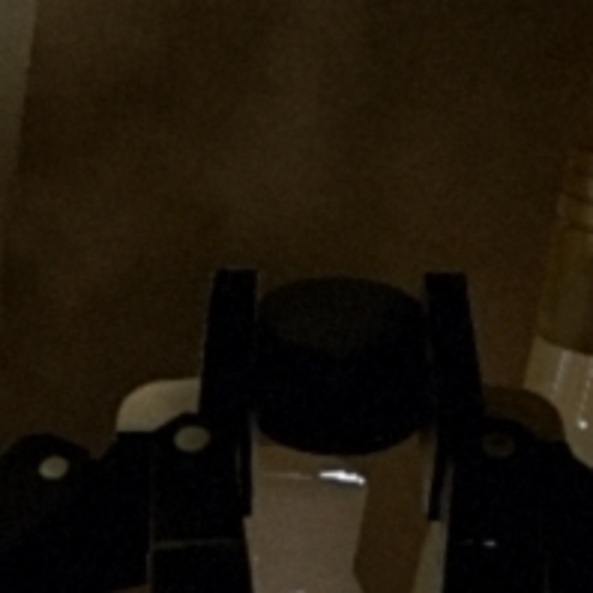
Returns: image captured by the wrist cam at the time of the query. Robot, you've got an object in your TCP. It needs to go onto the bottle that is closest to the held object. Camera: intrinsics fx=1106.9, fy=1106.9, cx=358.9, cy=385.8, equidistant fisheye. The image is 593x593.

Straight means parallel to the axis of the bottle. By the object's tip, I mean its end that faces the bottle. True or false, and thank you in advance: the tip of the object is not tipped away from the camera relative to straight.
False
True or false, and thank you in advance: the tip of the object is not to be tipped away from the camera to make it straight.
True
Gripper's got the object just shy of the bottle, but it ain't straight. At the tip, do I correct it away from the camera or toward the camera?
Toward
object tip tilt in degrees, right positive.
8
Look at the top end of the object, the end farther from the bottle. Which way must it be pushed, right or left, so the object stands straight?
Right
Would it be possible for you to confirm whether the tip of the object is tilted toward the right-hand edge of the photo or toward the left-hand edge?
It is tilted toward the right-hand edge.
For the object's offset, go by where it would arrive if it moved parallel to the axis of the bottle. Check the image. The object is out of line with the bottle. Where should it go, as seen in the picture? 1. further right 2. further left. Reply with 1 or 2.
2
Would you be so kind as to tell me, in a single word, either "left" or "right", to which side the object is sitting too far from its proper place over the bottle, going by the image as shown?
right
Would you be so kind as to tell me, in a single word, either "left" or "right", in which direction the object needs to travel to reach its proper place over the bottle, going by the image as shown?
left
